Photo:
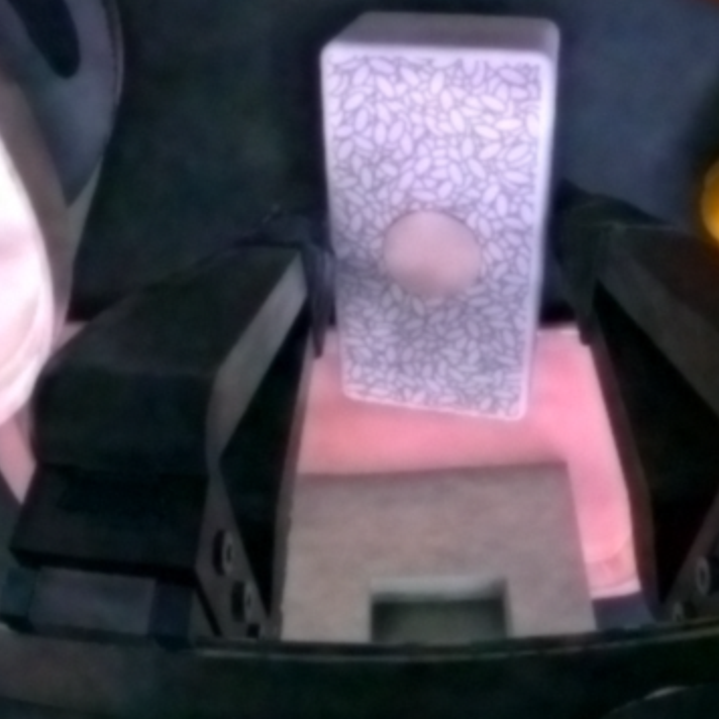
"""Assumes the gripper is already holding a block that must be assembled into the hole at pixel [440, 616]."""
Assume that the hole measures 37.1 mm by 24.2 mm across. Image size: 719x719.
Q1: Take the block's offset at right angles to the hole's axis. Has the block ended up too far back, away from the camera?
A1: Yes

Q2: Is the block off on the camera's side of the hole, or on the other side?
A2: the other side

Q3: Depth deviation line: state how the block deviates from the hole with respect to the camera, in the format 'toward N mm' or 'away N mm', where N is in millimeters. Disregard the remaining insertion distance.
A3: away 18.6 mm

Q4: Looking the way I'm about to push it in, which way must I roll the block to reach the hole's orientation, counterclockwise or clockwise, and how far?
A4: Counterclockwise, 13°.

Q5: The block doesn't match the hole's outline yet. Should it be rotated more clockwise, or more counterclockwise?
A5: It should be rotated more counterclockwise.

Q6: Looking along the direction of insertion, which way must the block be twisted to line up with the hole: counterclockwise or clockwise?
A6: counterclockwise

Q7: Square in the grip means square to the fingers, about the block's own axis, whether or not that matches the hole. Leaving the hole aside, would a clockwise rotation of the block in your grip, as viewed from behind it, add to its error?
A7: Yes

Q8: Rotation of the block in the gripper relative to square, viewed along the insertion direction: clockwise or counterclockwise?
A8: Clockwise

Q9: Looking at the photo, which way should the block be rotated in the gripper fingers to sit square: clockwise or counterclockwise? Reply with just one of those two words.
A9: counterclockwise

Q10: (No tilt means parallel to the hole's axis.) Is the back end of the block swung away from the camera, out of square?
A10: Yes

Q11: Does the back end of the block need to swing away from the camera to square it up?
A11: No
